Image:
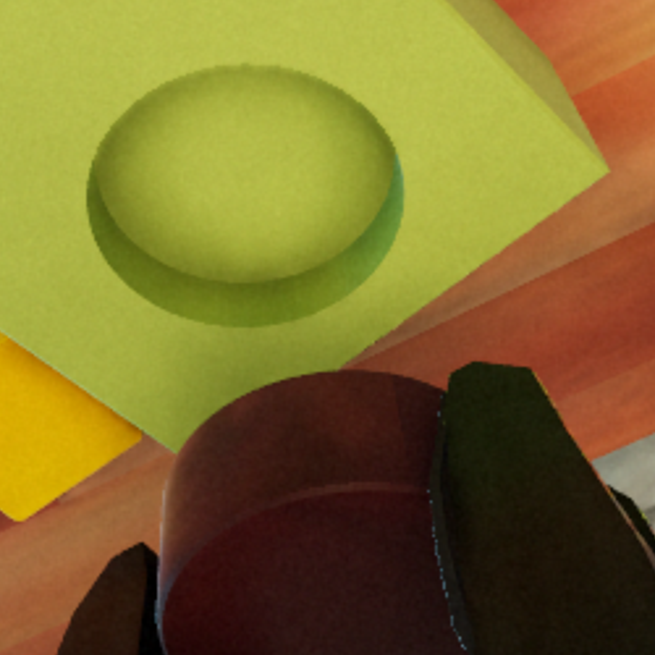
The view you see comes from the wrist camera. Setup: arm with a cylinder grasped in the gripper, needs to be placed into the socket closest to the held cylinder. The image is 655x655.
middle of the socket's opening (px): [246, 204]
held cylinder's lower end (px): [337, 495]
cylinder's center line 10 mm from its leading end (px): [346, 569]
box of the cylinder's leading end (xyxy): [162, 364, 509, 608]
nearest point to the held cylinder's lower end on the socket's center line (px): [250, 365]
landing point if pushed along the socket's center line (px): [319, 323]
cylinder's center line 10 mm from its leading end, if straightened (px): [345, 569]

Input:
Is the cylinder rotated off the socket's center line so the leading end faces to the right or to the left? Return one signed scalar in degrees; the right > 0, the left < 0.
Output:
0

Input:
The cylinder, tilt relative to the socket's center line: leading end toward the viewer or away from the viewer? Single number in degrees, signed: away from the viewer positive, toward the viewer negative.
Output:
0

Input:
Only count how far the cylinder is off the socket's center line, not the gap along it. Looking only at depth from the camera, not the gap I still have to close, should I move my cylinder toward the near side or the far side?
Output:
Toward the near side.
